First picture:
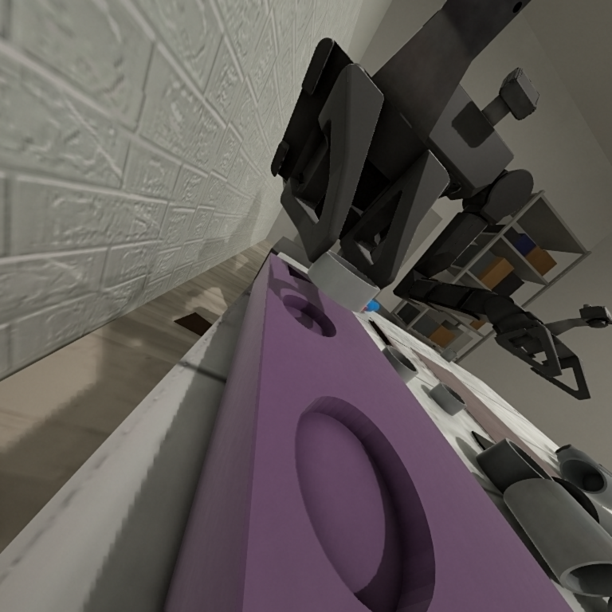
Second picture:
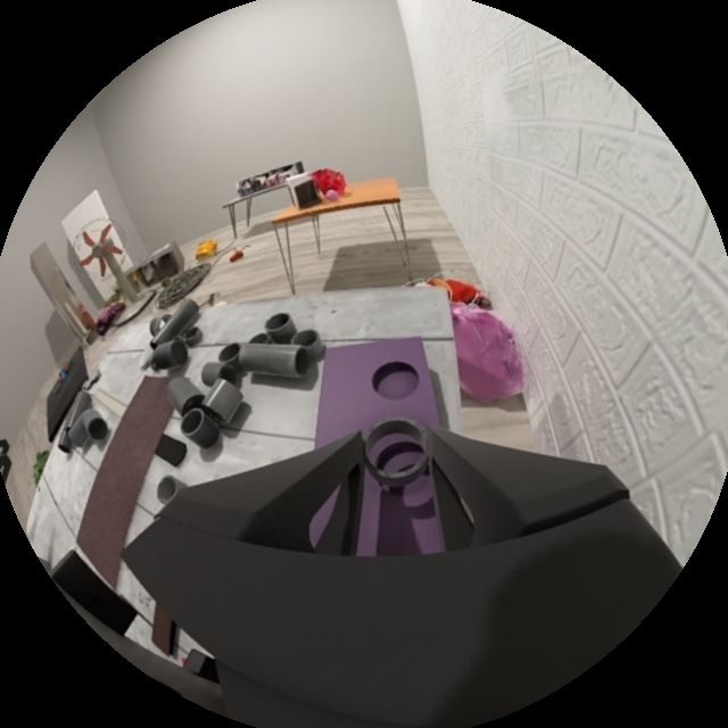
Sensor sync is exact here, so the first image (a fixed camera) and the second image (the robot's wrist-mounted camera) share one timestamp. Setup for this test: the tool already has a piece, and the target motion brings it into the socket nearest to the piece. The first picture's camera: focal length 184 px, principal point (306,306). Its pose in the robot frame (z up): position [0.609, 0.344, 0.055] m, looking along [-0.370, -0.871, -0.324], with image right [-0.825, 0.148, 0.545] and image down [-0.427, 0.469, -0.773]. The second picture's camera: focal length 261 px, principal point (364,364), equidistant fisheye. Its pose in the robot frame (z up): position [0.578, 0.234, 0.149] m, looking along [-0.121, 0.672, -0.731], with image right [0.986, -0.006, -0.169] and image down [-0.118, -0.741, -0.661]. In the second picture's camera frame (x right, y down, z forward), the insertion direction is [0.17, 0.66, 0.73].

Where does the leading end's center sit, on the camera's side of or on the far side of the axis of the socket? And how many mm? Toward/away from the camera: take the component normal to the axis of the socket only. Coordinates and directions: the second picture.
far side, 0.3 mm
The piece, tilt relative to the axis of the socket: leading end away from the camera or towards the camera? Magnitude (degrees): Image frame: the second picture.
towards, 3.9 deg
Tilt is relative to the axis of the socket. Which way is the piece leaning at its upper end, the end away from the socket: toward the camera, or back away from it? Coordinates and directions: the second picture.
Back away from it
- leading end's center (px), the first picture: (334,290)
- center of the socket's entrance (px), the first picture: (310,314)
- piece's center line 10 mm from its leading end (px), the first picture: (350,270)
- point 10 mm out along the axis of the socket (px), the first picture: (323,296)
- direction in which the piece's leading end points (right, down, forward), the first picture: [-0.55, 0.74, 0.39]
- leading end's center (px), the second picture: (396,456)
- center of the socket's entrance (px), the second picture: (403,467)
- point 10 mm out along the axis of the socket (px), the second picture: (402,460)
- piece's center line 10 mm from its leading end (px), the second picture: (395,446)
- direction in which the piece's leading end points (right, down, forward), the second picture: [0.16, 0.71, 0.68]
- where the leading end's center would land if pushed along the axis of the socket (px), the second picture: (398,467)
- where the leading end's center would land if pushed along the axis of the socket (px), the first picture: (314,316)
